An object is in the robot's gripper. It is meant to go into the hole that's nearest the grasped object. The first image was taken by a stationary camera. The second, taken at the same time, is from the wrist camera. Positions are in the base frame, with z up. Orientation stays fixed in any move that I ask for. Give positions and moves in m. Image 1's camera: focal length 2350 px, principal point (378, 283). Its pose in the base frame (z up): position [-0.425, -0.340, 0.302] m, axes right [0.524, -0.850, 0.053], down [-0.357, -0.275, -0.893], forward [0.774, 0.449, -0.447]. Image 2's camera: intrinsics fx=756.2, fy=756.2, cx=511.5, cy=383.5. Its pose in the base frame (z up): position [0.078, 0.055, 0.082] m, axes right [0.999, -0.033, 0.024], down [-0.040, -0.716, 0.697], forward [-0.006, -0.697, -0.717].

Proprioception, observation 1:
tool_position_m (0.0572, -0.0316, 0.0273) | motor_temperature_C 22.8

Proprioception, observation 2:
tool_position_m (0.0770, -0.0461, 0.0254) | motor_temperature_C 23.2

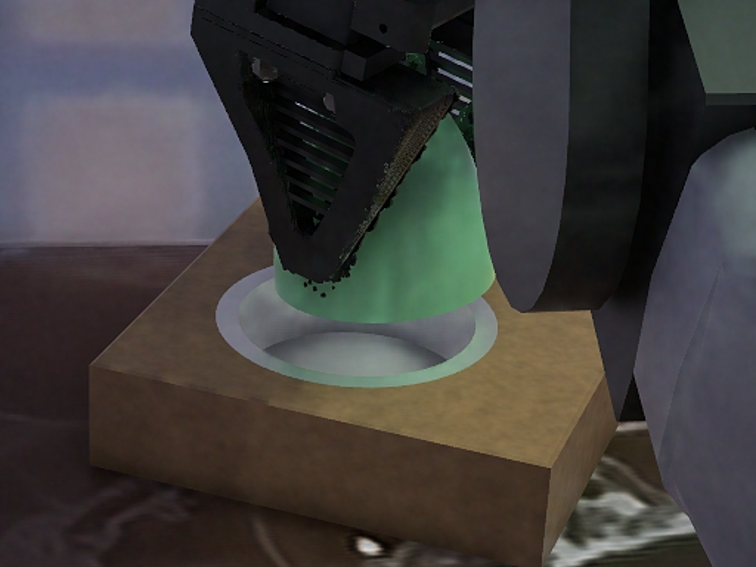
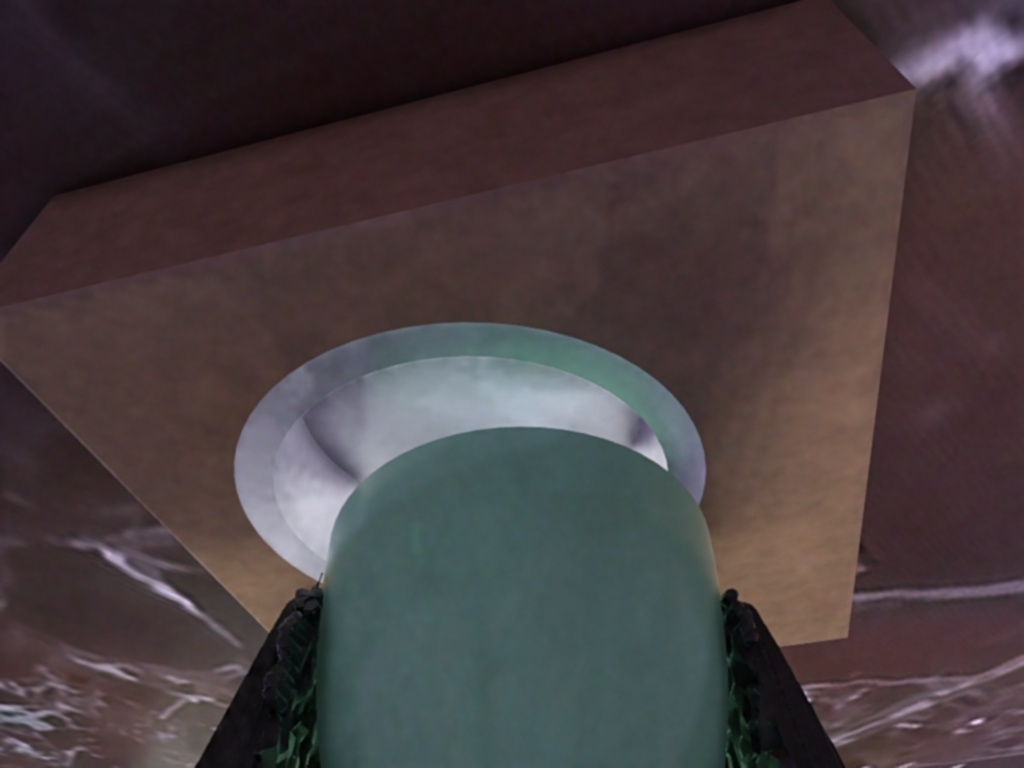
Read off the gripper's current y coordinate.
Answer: -0.0461
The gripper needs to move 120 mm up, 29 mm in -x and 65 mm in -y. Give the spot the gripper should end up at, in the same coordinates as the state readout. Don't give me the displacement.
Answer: (0.0480, -0.1111, 0.1454)
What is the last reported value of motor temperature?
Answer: 23.2 C
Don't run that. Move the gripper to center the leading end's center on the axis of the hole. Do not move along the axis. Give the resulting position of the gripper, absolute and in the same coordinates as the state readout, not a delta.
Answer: (0.0695, -0.0424, 0.0254)
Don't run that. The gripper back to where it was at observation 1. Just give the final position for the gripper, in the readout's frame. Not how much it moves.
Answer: (0.0572, -0.0316, 0.0273)
